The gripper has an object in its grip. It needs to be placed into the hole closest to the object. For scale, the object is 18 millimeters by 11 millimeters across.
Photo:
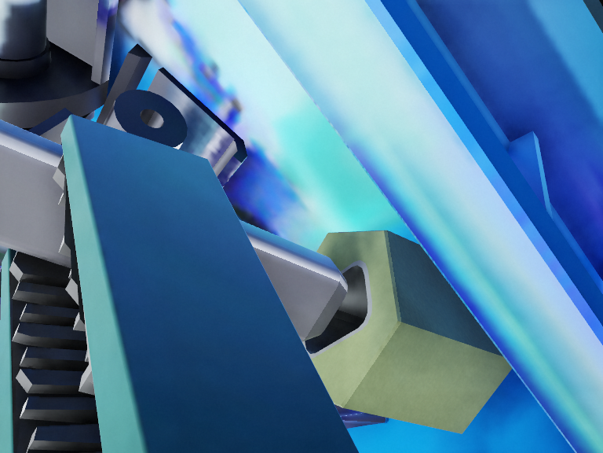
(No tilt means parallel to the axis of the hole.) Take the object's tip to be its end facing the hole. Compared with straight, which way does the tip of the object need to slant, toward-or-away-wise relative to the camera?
Away from the camera
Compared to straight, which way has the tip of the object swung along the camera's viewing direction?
Toward the camera
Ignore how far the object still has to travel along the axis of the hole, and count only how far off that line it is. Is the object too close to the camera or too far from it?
Too close
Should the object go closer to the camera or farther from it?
Farther
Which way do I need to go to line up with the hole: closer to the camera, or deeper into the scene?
Deeper into the scene.
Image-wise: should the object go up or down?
Down
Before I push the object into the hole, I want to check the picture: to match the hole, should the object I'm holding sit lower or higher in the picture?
lower
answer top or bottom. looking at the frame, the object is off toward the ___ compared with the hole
top
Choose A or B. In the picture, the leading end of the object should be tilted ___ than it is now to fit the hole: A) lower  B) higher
B
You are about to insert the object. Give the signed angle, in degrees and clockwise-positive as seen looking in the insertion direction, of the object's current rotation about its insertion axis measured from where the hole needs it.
-31.7°
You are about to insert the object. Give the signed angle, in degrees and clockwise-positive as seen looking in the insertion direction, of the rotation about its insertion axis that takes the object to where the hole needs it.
+31.7°
